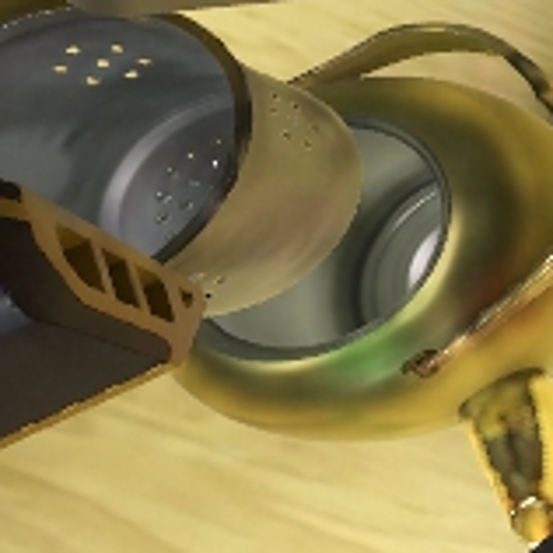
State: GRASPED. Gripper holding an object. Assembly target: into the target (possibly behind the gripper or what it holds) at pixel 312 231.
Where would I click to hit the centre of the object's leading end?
(239, 198)
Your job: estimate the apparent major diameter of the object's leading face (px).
268 px
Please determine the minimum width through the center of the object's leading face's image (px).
198 px
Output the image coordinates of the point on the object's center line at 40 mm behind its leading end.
(65, 154)
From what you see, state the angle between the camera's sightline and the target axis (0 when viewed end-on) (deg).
40°
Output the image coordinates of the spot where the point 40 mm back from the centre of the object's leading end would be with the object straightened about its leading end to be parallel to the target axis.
(65, 154)
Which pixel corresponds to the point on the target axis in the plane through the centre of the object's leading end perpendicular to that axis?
(214, 209)
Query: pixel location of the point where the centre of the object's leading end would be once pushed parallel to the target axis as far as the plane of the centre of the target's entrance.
(333, 222)
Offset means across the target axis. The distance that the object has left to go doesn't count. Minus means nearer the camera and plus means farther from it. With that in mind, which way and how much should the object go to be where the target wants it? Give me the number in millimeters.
+4.4 mm
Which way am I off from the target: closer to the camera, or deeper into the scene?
Closer to the camera.
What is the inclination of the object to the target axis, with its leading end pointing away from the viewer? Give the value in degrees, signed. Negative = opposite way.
0
